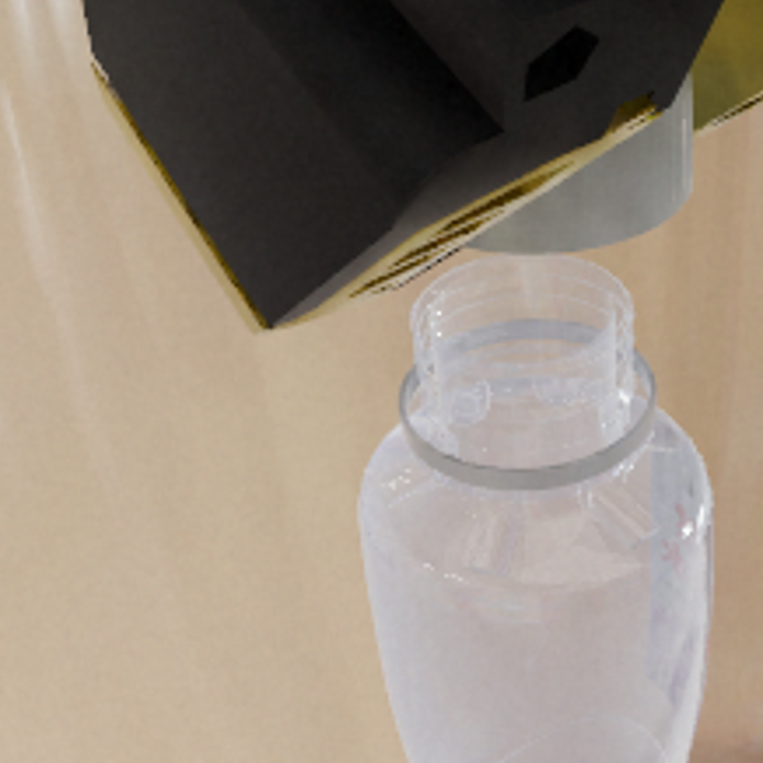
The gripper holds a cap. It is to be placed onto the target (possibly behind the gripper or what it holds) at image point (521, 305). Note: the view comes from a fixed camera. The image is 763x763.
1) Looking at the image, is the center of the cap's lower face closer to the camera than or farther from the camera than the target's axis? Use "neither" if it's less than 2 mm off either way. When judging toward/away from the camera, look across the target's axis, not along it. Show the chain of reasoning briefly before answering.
Lower end at (542, 181), target at (521, 305)
Gap along the axis ≈ 19.2 mm
Pushed straight on, it lands at (550, 320)
Its miss has a component of 16.9 px closer to the camera
Scale that way ≈ 4.26 px/mm
Offset = 16.9 / 4.26 = 4.0 mm
Final answer: Closer

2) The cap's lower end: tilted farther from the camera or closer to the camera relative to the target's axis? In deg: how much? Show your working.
If it were straight, the cap would be seen about 64° from end-on
It's seen about 64° from end-on
Its top leans 64 - 64 = 0°
Final answer: 0°

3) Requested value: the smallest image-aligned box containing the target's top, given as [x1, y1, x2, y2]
[409, 249, 633, 370]

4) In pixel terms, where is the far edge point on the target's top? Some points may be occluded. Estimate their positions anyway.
(518, 249)

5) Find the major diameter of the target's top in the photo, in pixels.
224

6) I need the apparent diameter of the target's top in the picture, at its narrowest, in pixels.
120

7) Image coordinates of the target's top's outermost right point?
(633, 297)

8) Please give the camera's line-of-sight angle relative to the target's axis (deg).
58

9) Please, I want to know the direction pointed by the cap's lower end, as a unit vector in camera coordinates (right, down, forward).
[0.07, 0.88, 0.48]
